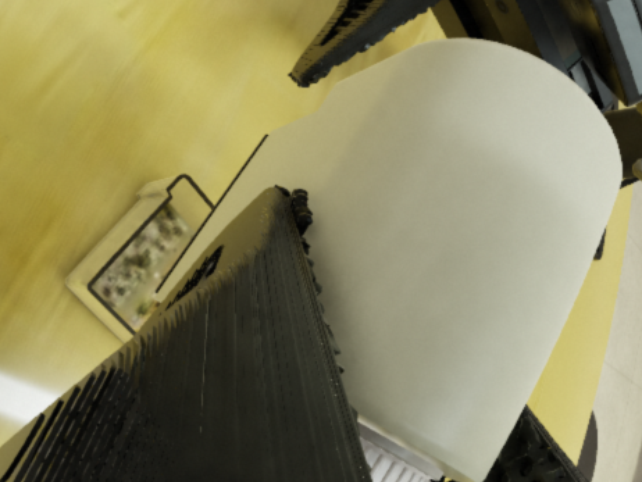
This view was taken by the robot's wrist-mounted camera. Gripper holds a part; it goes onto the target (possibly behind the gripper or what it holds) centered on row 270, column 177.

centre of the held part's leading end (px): (288, 270)
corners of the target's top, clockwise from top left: (185, 168), (261, 259), (171, 372), (79, 282)
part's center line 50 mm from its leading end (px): (408, 280)
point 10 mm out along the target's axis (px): (190, 272)
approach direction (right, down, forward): [-0.62, 0.10, 0.78]
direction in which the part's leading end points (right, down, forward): [-0.42, 0.12, 0.90]
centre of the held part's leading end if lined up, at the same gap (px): (314, 283)
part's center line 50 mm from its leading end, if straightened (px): (454, 277)
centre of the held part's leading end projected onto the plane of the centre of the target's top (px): (156, 260)
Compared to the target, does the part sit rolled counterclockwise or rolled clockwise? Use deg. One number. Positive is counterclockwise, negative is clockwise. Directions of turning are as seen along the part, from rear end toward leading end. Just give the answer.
9
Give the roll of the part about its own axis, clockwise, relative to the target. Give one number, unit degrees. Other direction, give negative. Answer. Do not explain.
-9
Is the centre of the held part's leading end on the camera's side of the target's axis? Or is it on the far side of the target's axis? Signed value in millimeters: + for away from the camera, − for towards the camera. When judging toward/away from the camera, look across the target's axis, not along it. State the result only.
-8.8
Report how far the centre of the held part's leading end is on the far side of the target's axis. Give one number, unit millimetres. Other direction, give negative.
-8.8
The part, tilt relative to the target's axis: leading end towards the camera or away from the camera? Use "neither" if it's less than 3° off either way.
away
